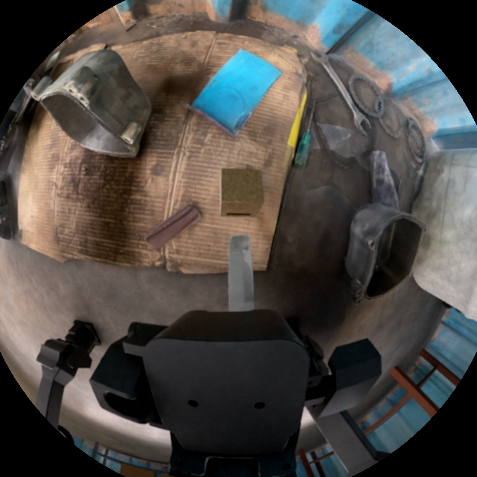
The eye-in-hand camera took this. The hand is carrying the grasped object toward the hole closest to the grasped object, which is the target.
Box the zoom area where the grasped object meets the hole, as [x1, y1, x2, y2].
[140, 180, 300, 340]
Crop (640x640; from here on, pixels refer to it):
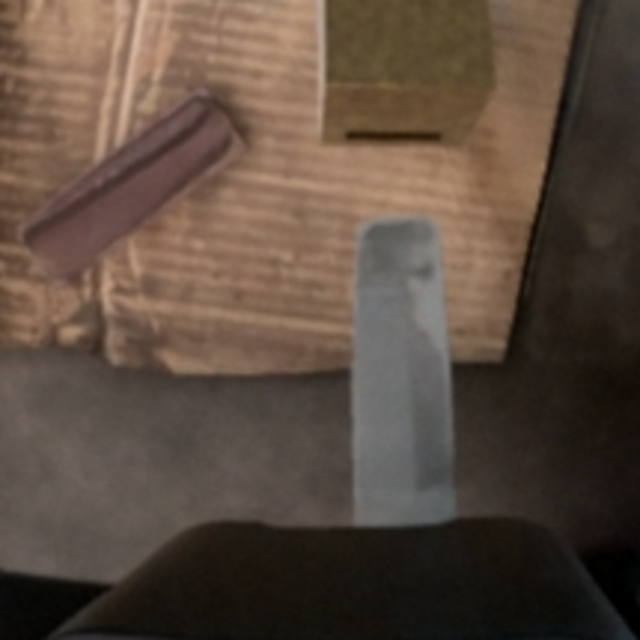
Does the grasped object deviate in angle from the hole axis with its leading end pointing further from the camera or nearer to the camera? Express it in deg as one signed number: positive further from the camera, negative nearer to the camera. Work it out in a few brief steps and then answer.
If it were straight, the grasped object would be seen about 74° from end-on
It's seen about 69° from end-on
Its rear end leans 74 - 69 = 5° nearer to the camera, so its leading end points further from the camera
Final answer: 5
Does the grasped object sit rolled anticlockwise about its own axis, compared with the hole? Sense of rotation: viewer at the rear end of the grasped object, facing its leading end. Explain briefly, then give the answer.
Across its leading end, its midline runs from [364, 219] to [433, 215]
Matched to the hole, that would run from [364, 216] to [432, 218]
So it's rolled about 13° anticlockwise
Final answer: Yes
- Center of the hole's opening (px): [394, 136]
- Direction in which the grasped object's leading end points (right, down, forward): [-0.02, -0.94, 0.33]
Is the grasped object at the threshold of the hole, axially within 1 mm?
No
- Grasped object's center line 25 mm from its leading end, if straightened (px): [401, 307]
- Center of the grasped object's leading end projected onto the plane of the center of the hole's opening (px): [395, 123]
